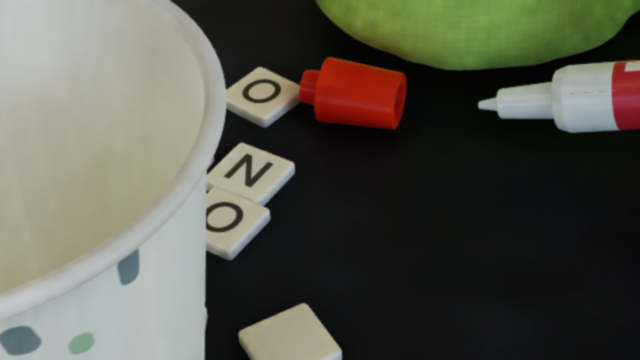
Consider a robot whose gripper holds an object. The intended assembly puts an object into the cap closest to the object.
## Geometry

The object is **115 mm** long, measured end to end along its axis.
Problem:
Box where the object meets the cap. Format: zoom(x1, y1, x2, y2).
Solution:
zoom(300, 0, 600, 300)
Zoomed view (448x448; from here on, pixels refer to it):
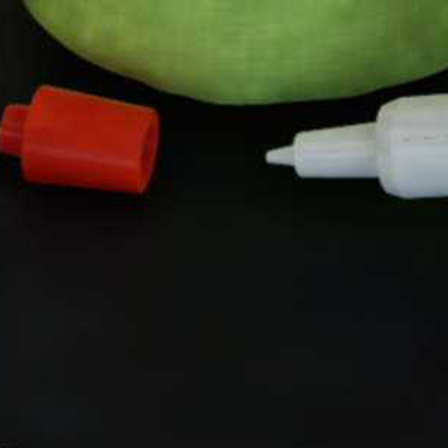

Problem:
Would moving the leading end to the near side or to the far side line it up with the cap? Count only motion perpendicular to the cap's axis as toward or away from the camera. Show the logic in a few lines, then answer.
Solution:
Leading end at [267, 157], cap at [148, 151]
Gap along the axis ≈ 22.7 mm
Pushed straight in, it lands at [147, 138]
Its miss has a component of 2.8 px to the near side
Scale that way ≈ 1.09 px/mm
Offset = 2.8 / 1.09 = 2.6 mm
Answer: far side

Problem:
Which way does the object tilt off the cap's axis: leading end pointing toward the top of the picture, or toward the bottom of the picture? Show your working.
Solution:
Leading end at [267, 157]
20 mm back along its center line: [374, 149]
If it were straight, that would be at [376, 174]
The difference has a component of 23.8 px toward the top of the picture
At about 5.58 px/mm, that's 23.8 / 5.58 = 4.3 mm
Its back end leans asin(4.3 / 20) = 12° that way, so its leading end points toward the bottom of the picture
Answer: down

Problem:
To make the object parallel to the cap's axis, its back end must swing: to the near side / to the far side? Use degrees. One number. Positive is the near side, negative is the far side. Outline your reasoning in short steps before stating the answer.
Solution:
If it were straight, the object would be seen about 82° from end-on
It's seen about 72° from end-on
Its back end leans 82 - 72 = 10° to the near side, so its leading end points to the far side
Answer: -10
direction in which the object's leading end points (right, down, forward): [-0.90, 0.04, 0.43]
